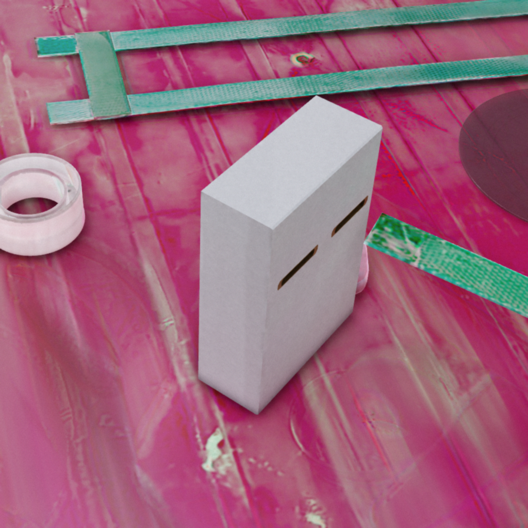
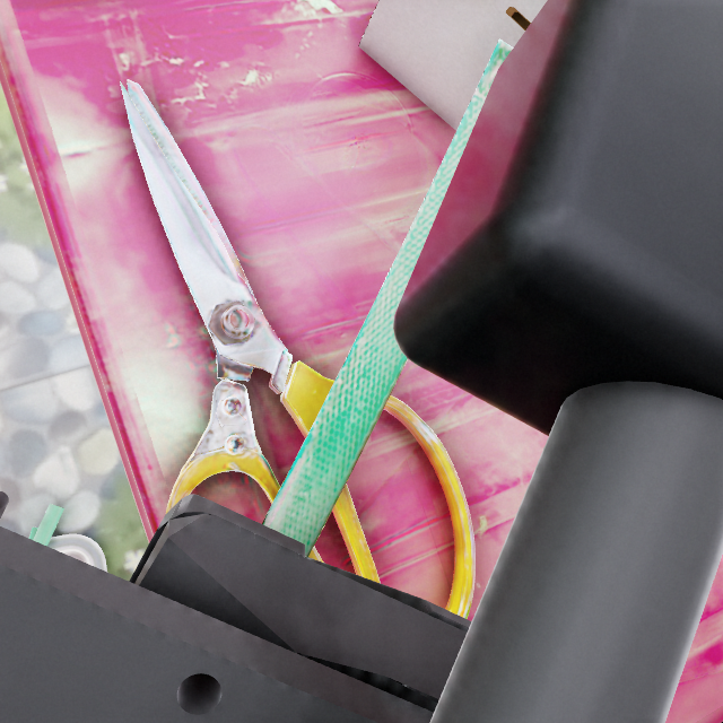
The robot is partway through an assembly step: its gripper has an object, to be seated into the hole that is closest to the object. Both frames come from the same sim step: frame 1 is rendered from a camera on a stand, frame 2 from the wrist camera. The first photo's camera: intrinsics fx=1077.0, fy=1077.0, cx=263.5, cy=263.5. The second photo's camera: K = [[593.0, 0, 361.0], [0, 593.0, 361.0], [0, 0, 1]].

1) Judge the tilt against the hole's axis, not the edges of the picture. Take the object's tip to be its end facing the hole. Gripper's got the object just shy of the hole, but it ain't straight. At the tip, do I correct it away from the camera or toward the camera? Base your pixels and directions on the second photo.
Away

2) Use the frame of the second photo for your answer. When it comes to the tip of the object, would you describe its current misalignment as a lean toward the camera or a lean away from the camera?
Toward

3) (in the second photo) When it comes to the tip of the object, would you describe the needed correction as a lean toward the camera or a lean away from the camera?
Away

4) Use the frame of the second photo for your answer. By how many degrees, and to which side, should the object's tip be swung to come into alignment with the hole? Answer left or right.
9 degrees, right
